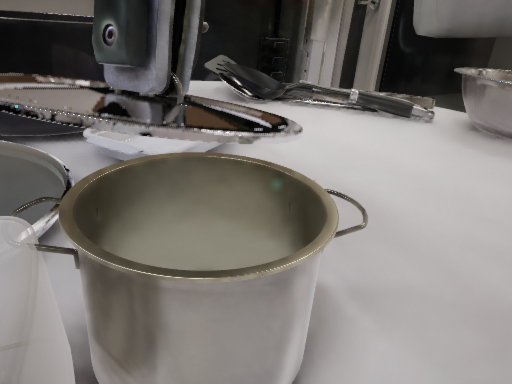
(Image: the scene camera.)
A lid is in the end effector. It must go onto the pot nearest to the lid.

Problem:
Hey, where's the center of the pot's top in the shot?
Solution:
(205, 196)

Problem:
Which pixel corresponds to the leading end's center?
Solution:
(146, 109)

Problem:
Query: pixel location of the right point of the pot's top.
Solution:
(331, 195)

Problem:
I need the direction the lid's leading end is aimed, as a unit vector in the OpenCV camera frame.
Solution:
[-0.17, 0.95, 0.28]

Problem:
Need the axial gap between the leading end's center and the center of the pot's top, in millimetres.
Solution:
32.5 mm

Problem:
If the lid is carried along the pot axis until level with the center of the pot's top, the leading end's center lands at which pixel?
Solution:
(149, 200)

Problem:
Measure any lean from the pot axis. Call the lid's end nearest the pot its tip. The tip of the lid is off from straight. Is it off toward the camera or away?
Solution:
toward

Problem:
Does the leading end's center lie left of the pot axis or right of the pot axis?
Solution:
Left

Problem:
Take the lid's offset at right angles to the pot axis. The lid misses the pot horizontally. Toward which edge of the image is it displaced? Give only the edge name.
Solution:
left

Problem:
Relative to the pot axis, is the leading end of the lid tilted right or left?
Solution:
Left

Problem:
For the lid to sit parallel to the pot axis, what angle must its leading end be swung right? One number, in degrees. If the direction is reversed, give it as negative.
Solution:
6.6

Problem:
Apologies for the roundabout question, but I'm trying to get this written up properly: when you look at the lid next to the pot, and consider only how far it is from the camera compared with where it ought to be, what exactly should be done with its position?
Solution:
Move it farther from the camera

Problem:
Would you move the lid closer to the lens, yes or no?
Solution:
No

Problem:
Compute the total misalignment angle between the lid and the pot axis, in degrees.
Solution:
9.7 deg
